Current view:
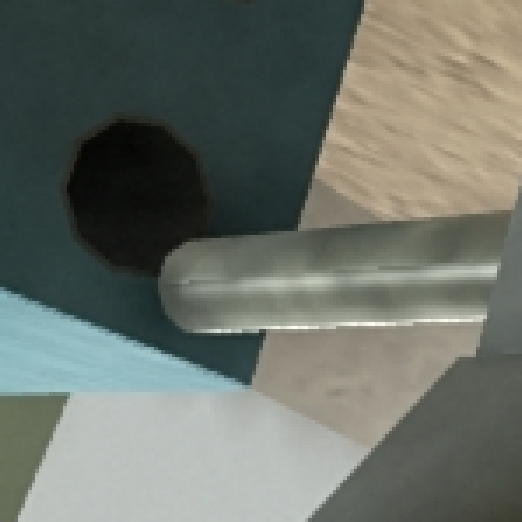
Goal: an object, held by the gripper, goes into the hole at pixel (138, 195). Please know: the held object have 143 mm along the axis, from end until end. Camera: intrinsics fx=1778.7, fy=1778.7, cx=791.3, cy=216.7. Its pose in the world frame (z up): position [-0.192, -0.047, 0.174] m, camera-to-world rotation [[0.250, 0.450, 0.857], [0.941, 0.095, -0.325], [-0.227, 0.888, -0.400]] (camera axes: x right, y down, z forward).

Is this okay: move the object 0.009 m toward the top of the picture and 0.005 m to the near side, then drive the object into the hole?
Yes. It's already straight, so go ahead.

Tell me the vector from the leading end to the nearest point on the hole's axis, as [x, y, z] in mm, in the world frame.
[-8.4, -3.1, -5.2]

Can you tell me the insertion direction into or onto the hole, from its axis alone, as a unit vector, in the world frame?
[0.35, -0.94, 0.00]

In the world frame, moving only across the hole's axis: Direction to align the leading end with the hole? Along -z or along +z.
-z

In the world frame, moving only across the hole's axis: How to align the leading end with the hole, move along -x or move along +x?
-x

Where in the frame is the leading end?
(198, 286)

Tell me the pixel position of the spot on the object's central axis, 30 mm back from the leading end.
(412, 271)

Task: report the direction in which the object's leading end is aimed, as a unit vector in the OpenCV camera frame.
[-0.81, 0.07, 0.59]

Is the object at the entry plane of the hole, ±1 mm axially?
Yes

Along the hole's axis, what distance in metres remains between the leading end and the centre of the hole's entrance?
0.001 m

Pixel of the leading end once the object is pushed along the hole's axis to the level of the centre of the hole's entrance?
(194, 287)
